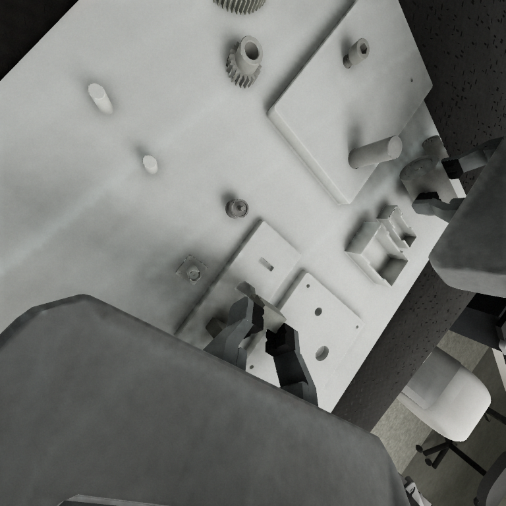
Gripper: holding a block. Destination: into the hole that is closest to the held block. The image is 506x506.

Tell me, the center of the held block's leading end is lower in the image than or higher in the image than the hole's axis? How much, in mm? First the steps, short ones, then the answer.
Leading end at x=257, y=301, hole at x=246, y=289
Gap along the axis ≈ 15.5 mm
Pushed straight in, it lands at x=250, y=294
Its miss has a component of 5.4 px toward the bottom of the picture
Scale that way ≈ 1.13 px/mm
Offset = 5.4 / 1.13 = 4.8 mm
Final answer: Lower, 4.8 mm
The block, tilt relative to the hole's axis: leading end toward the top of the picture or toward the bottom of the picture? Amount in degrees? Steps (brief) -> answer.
Leading end at x=257, y=301
20 mm back along its center line: x=267, y=314
If it were straight, that would be at x=269, y=312
The difference has a component of 2.0 px toward the bottom of the picture
At about 1.35 px/mm, that's 2.0 / 1.35 = 1.5 mm
Its tail end leans asin(1.5 / 20) = 4° that way, so its leading end points toward the top of the picture
Final answer: Up, 4 degrees
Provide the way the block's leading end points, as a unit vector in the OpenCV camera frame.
[-0.31, -0.25, 0.92]
